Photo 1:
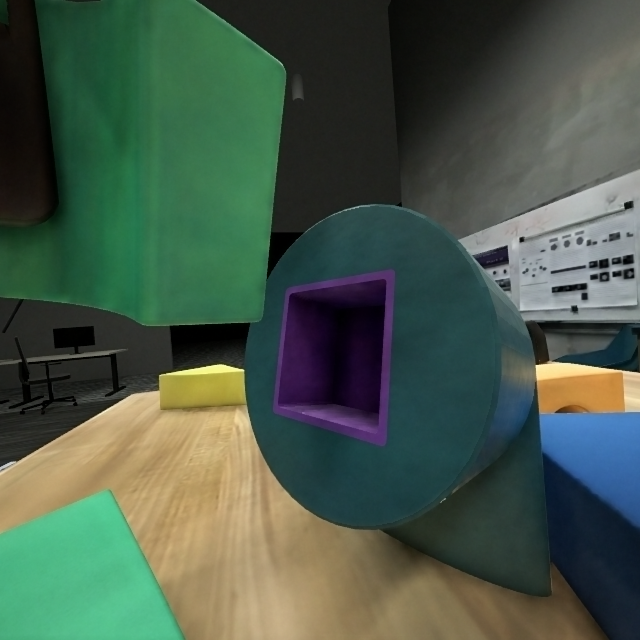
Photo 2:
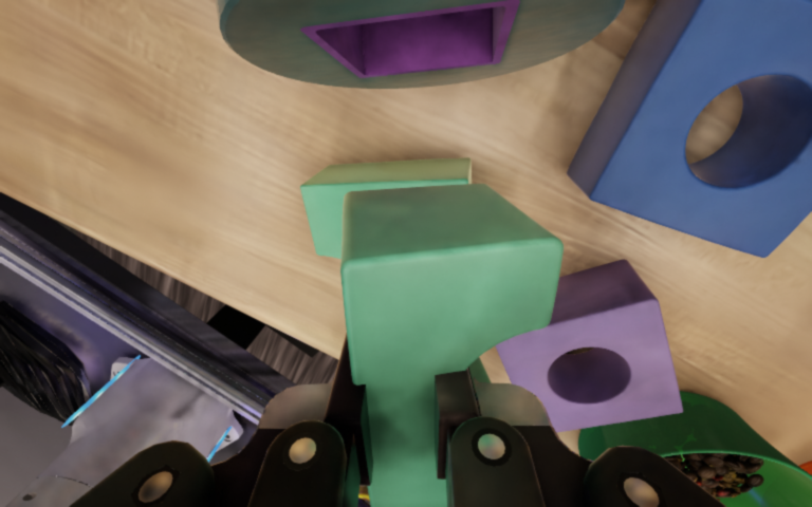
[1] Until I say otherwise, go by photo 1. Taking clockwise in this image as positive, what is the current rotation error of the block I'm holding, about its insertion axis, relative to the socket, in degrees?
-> +17°
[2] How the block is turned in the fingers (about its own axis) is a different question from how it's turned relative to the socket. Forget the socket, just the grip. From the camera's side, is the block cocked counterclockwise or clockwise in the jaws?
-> clockwise
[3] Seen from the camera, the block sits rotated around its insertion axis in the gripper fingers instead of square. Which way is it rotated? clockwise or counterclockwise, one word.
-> clockwise
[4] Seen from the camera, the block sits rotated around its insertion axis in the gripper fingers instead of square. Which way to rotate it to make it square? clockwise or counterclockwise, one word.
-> counterclockwise
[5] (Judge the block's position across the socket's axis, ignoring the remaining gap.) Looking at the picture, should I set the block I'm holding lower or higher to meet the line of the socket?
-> lower
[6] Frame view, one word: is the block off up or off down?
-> up
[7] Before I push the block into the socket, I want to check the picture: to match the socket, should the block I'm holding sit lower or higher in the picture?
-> lower
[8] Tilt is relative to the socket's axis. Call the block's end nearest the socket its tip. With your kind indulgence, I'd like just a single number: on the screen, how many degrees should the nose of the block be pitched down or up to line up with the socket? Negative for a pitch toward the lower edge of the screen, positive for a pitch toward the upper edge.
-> -12°
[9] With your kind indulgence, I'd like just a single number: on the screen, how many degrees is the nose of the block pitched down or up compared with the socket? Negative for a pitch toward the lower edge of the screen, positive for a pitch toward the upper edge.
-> +12°
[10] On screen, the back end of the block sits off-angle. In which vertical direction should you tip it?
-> Up
